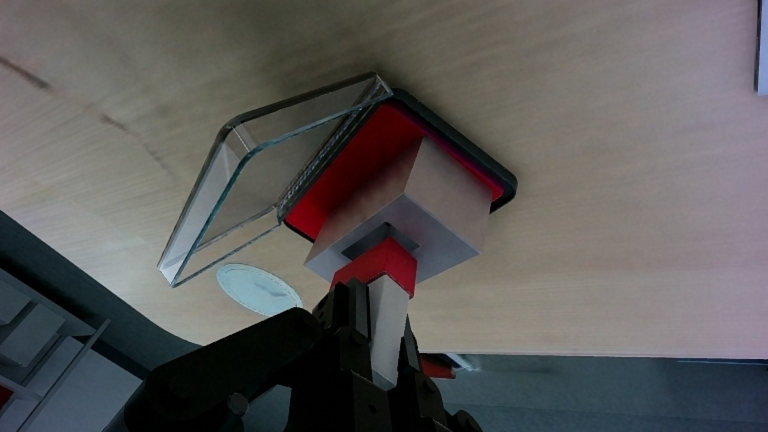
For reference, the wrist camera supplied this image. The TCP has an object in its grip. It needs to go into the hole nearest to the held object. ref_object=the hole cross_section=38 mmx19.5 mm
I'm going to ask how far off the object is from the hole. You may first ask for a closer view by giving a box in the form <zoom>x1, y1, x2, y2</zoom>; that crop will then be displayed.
<zoom>330, 220, 500, 390</zoom>
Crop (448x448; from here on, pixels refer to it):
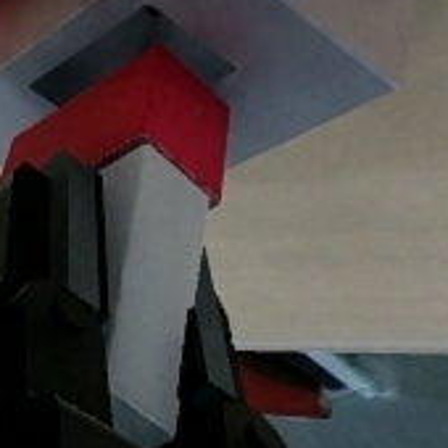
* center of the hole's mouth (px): [127, 78]
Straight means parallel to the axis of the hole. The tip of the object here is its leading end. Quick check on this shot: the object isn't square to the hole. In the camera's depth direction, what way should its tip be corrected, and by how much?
Toward the camera, 13°
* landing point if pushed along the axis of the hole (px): [128, 98]
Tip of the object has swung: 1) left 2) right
1
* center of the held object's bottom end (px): [118, 124]
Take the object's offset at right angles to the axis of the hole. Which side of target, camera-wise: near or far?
Far.
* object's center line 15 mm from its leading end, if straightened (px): [92, 195]
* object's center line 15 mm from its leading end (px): [105, 186]
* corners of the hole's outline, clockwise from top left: [26, 86], [148, 3], [238, 69], [109, 142]
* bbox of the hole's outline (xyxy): [26, 3, 238, 142]
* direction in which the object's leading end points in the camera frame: [0.13, -0.58, 0.80]
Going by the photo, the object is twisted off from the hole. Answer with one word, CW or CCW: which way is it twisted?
CW
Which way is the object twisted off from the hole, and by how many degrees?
Clockwise, 7°
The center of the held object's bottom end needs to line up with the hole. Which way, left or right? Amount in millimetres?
left, 1 mm
